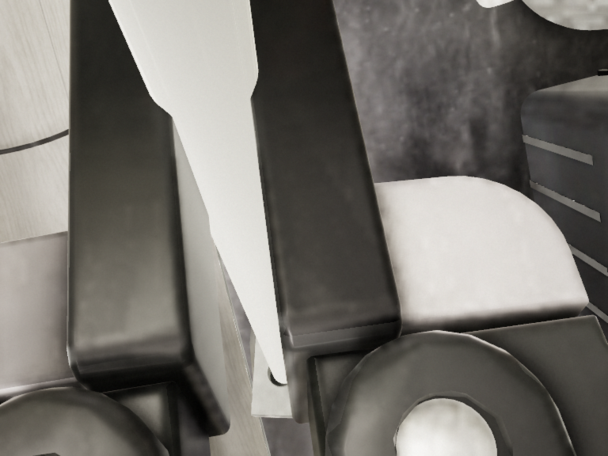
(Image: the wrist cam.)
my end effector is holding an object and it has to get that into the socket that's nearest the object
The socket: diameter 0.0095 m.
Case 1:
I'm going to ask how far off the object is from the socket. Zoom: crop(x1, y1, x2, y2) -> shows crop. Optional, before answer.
crop(210, 330, 310, 430)
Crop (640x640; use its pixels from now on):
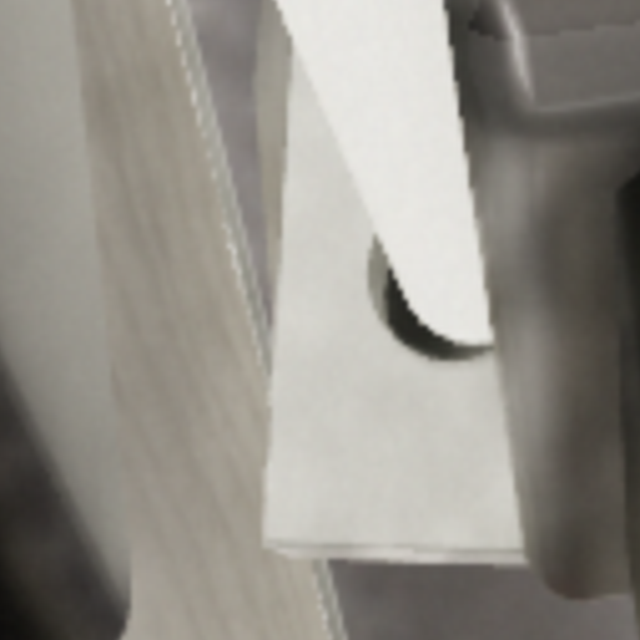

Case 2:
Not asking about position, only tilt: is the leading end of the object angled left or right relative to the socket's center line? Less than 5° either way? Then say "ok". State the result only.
ok

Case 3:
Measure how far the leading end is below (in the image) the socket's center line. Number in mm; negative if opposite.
1.2

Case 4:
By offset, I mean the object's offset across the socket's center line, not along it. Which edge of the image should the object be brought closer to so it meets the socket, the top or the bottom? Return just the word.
top

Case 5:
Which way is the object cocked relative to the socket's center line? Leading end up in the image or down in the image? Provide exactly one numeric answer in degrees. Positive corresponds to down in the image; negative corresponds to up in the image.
1

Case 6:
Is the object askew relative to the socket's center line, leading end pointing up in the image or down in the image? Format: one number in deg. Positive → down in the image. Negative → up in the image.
1

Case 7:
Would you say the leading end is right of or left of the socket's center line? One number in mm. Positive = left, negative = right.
-2.0

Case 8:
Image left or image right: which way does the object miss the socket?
Image right

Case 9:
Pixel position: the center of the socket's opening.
[453, 271]

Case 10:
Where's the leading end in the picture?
[474, 264]

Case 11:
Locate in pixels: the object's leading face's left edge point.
[398, 264]

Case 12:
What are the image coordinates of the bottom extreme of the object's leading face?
[474, 343]

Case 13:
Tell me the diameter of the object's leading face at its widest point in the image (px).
156

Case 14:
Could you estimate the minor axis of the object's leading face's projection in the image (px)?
151

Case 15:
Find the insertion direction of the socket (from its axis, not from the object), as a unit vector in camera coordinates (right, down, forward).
[0.02, 0.30, 0.95]

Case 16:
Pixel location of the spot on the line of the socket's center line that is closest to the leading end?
[436, 241]

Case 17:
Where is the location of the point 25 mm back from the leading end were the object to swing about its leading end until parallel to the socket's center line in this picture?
[448, 210]

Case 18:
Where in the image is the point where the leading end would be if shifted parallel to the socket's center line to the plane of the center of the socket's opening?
[489, 294]
